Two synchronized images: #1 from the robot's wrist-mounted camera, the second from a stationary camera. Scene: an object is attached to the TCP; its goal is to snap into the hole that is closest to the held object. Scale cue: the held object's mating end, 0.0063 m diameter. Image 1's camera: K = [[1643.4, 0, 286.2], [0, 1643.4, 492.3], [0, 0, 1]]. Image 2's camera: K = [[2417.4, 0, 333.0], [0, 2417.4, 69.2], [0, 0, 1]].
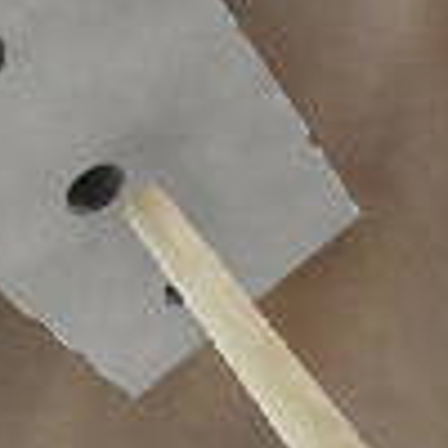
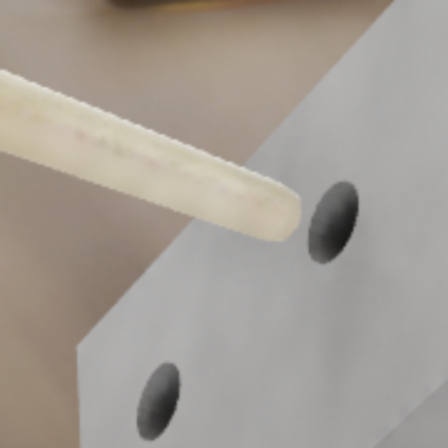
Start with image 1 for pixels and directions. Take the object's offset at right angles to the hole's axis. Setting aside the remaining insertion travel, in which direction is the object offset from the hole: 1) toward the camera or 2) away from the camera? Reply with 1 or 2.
1
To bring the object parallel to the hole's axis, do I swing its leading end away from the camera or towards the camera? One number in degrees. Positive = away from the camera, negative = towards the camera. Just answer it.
0
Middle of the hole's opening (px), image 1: [95, 189]
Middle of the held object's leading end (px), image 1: [138, 195]
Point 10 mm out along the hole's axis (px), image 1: [134, 242]
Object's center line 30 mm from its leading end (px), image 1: [267, 368]
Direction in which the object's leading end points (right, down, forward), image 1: [-0.54, -0.74, 0.40]
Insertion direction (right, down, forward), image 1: [-0.54, -0.73, 0.41]
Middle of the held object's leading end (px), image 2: [293, 219]
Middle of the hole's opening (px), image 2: [332, 222]
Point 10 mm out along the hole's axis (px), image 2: [245, 189]
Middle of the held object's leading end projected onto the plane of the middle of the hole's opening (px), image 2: [350, 241]
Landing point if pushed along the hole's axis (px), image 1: [112, 161]
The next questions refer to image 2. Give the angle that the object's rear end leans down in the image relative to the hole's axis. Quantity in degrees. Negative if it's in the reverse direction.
0
